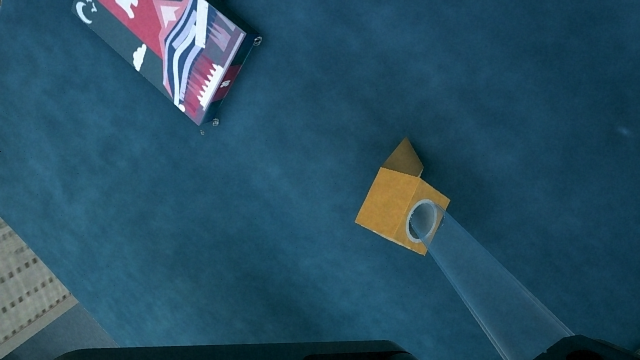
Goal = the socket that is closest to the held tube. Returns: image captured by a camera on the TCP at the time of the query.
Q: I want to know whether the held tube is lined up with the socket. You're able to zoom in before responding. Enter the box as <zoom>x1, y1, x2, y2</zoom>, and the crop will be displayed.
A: <zoom>360, 120, 580, 340</zoom>
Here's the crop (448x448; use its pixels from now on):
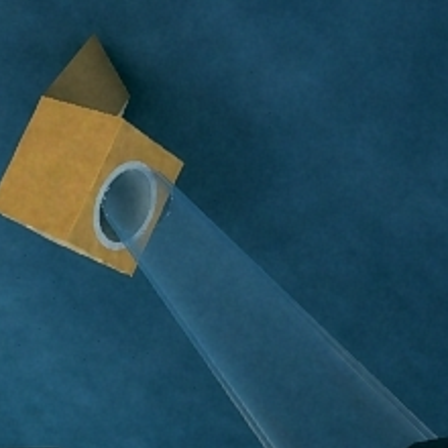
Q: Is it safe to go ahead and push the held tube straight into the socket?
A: No. Tilt the held tube's rear end 11 degrees toward the top of the picture and 33 degrees away from the viewer, pivoting on its leading end. Move the held tube 2.4 mm toward the bottom of the picture and 3.5 mm away from the viewer. Then guide it straight in.
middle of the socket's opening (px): (126, 205)
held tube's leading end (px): (137, 200)
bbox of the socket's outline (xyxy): [99, 169, 151, 242]
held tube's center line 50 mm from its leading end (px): (197, 270)
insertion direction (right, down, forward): [-0.58, -0.21, 0.79]
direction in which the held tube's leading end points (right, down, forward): [-0.02, -0.22, 0.98]
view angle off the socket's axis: 52 degrees
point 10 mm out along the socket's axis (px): (154, 216)
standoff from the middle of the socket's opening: 5.8 mm
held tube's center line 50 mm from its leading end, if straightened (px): (309, 262)
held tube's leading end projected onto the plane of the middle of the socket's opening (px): (121, 194)
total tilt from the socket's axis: 34 degrees
